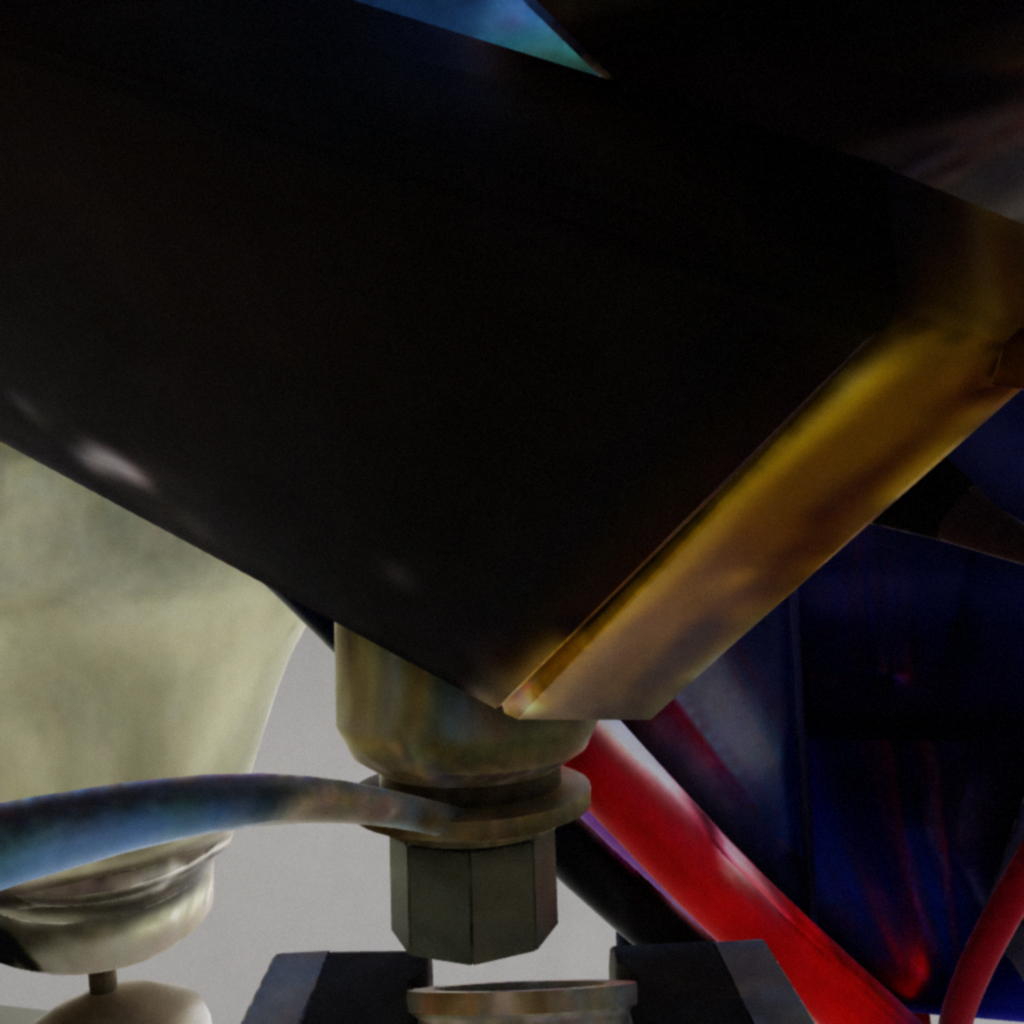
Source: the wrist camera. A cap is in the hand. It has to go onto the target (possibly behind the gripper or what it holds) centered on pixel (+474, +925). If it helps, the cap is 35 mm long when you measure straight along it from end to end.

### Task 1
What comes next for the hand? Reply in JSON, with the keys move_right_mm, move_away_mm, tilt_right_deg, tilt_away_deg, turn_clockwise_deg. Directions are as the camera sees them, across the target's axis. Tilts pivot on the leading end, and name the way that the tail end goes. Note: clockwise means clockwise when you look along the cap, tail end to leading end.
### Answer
{"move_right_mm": -3.8, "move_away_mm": -2.6, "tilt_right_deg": 0, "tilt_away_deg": 23, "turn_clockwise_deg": 0}
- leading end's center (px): [521, 985]
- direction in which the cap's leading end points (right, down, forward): [-0.03, -0.89, 0.45]
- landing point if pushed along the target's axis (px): [519, 911]
